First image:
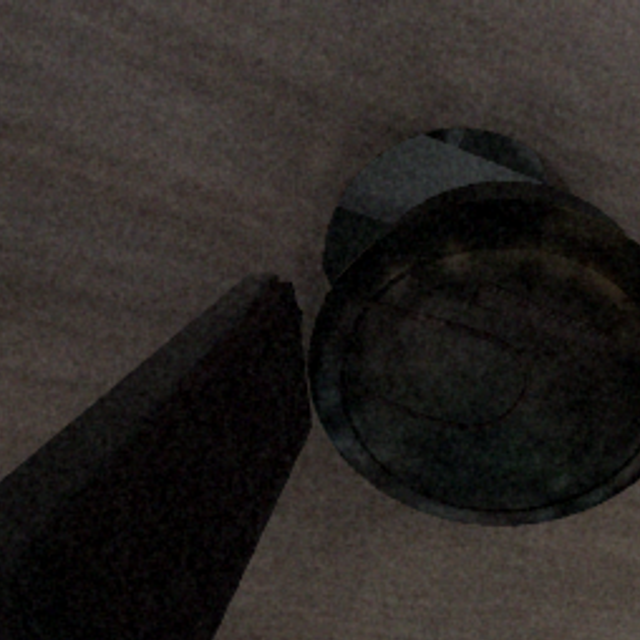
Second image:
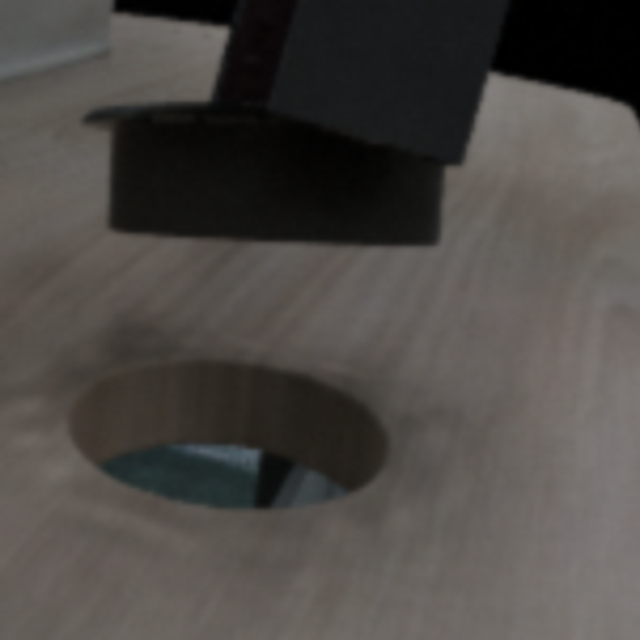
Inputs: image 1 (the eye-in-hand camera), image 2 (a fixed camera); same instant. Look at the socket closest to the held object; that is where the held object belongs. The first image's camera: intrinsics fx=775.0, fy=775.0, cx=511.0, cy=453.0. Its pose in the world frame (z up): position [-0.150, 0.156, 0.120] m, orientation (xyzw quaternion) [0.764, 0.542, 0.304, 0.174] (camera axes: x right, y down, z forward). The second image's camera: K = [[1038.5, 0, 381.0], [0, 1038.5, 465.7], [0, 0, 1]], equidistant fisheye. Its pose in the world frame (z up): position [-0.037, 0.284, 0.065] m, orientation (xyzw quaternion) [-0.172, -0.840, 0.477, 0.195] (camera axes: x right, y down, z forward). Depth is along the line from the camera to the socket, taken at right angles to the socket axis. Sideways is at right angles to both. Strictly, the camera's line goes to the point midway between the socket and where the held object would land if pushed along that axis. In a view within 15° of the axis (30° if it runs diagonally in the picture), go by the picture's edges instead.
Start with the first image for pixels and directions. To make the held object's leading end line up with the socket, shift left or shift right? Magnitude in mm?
1.6 mm left
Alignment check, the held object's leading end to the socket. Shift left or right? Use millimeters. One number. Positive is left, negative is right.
1.6
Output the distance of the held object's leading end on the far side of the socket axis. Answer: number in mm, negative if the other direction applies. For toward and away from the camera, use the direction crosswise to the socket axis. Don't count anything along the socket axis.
-2.3
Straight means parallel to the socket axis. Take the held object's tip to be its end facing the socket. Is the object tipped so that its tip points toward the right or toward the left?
Its tip points toward the right.
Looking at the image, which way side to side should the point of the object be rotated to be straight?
Left
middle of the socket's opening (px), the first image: (458, 267)
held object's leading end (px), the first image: (504, 329)
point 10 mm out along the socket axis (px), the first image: (472, 293)
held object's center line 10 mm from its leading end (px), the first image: (506, 369)
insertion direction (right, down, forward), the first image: [-0.28, -0.59, 0.76]
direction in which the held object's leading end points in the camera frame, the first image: [-0.02, -0.64, 0.77]
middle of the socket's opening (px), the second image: (229, 422)
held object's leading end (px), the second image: (273, 234)
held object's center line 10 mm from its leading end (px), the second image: (278, 156)
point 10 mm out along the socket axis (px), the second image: (236, 356)
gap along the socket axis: 27.5 mm
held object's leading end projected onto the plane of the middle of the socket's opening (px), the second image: (249, 424)
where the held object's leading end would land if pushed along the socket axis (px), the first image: (460, 251)
